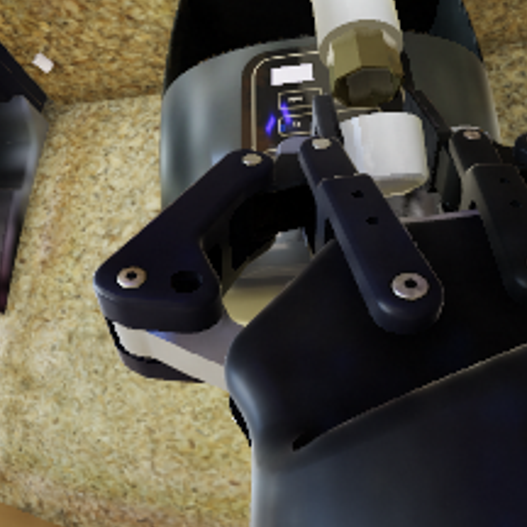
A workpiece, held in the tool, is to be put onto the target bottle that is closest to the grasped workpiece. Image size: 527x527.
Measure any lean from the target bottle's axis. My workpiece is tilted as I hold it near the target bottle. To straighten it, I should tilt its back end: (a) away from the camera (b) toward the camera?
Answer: b
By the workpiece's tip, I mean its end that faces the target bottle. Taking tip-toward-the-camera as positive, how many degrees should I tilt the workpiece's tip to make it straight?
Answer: -11 degrees
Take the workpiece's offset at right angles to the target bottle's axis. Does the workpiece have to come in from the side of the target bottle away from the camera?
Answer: Yes
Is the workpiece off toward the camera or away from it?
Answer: away
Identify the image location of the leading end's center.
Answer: [376, 129]
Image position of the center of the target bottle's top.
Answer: [368, 87]
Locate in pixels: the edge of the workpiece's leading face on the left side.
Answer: [330, 135]
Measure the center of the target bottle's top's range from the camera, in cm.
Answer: 15.5 cm
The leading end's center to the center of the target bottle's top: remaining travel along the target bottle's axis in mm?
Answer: 12.3 mm
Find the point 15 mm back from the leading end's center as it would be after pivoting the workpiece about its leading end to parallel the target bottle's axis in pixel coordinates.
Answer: [382, 170]
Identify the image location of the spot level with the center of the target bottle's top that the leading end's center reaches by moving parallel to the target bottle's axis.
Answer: [371, 99]
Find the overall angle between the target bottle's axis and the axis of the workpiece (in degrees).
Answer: 11°
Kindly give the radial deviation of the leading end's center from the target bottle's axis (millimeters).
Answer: 7.3 mm
